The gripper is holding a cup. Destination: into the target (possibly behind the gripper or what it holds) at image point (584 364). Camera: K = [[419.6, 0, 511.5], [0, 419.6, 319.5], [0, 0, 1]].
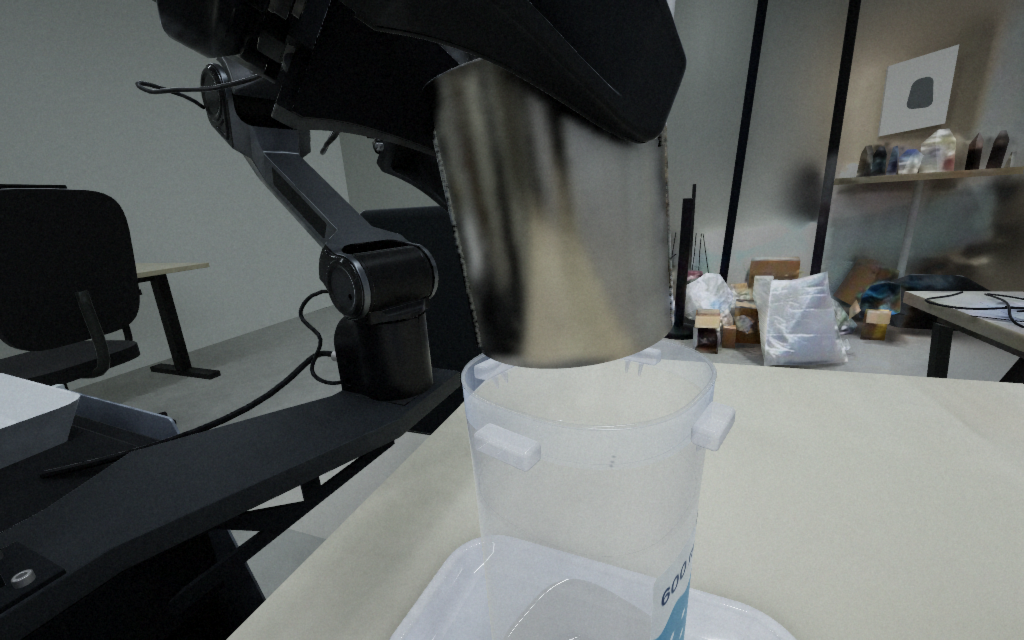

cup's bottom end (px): (570, 322)
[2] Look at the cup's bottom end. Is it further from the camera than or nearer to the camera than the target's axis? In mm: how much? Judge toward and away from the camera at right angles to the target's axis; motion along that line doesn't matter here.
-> further, 12.9 mm
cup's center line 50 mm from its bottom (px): (552, 177)
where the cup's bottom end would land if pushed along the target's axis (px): (571, 351)
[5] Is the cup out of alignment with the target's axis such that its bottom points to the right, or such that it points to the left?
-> right
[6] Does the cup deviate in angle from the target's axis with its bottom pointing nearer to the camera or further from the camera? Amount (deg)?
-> further, 6°
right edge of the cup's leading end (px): (672, 312)
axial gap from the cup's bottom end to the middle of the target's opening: 10.9 mm
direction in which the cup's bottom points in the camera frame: [0.17, 0.93, 0.34]
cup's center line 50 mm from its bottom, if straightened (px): (568, 175)
